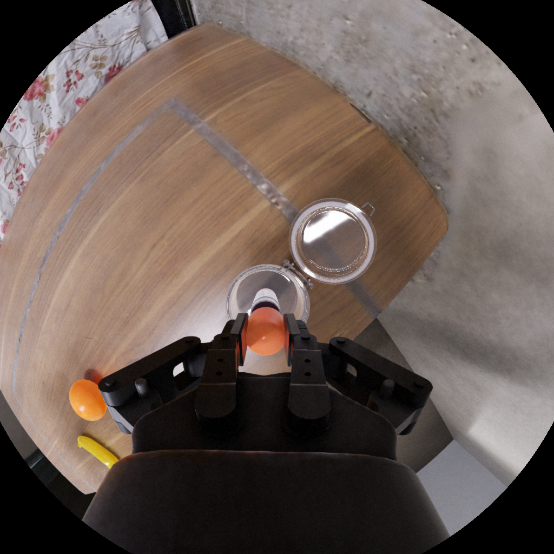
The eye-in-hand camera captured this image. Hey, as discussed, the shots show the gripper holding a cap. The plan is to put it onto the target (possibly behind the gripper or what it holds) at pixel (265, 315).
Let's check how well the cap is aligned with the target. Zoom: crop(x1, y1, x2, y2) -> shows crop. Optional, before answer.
crop(210, 270, 310, 370)
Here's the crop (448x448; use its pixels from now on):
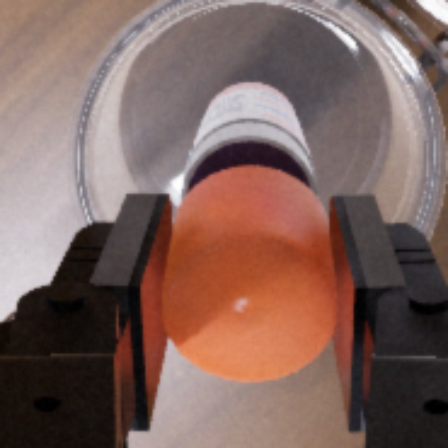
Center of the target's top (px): (249, 204)
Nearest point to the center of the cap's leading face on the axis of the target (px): (249, 215)
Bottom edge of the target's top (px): (249, 271)

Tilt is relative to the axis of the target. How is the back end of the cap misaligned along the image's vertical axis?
Tilted down

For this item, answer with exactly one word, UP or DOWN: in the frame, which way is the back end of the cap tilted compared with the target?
DOWN
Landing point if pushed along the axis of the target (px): (251, 225)
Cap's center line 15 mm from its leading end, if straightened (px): (251, 261)
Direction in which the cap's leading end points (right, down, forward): [-0.04, -0.26, 0.97]
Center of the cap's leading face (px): (251, 237)

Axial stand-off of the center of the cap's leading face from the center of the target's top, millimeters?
Hard to tell from nearly end-on: roughly 0 to 12 mm. A side view would settle it.
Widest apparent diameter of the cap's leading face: 158 px
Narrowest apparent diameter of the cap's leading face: 139 px
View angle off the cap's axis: 27 deg

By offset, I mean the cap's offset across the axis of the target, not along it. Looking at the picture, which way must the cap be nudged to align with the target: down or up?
Up

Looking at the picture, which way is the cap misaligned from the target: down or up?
Down
